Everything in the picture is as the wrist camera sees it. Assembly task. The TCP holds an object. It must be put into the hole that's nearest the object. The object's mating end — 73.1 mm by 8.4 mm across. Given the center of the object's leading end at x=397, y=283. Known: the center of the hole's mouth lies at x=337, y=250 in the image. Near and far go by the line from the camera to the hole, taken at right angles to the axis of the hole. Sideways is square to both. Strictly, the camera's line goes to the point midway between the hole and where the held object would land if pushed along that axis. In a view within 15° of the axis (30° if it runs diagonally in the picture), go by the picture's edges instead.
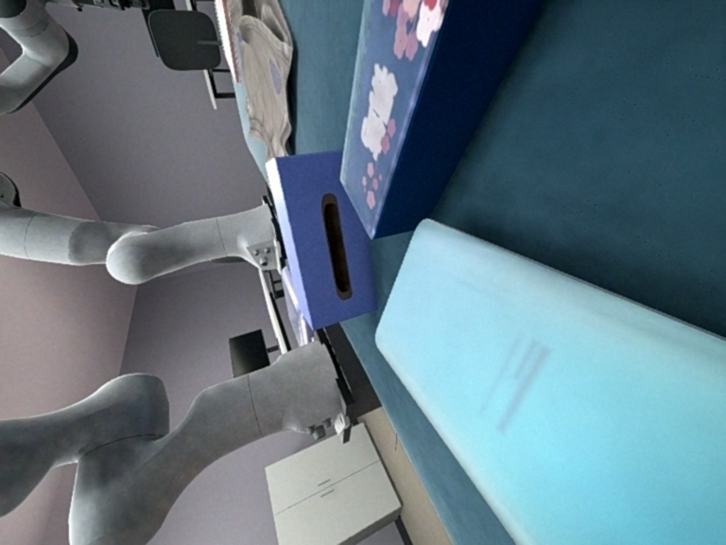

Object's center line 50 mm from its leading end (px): x=461, y=336
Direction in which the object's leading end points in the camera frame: [-0.38, -0.37, 0.84]
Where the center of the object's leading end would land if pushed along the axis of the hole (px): x=335, y=249
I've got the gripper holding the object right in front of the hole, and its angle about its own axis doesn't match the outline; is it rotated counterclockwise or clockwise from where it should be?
It's rotated 25° clockwise from where it should be.
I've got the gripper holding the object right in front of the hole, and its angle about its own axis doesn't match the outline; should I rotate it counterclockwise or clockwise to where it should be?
Rotate it 25° counterclockwise.
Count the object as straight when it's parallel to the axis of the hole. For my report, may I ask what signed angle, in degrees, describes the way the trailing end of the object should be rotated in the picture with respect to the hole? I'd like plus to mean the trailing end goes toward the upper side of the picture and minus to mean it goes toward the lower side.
+7°
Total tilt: 8°
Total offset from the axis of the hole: 1.6 mm
